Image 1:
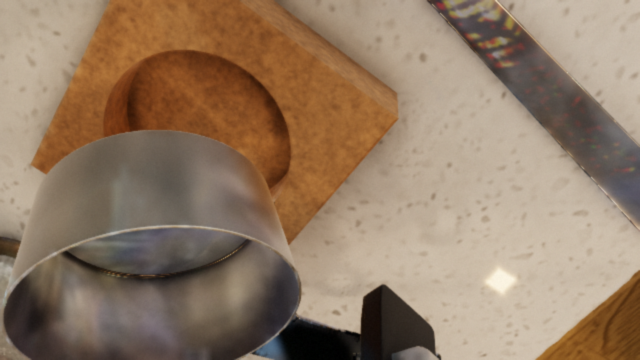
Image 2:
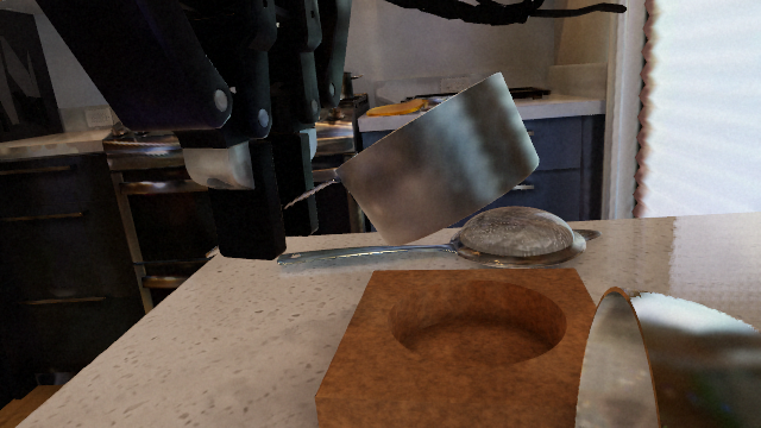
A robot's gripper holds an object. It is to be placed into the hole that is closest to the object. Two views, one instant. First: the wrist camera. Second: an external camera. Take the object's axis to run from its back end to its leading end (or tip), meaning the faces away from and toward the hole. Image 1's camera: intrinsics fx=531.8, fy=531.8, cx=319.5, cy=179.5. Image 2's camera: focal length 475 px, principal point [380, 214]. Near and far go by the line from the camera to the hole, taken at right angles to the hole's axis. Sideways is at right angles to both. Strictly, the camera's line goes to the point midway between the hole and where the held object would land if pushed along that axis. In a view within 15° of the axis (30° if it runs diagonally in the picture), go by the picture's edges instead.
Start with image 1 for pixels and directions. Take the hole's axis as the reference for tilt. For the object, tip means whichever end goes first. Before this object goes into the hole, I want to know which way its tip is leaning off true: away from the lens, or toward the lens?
Toward the lens
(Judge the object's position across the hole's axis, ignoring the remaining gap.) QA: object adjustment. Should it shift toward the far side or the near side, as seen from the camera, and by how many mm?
Far side, 3.2 mm
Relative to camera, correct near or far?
Far
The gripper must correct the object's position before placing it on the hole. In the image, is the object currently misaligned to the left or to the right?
To the right
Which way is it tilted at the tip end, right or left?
left
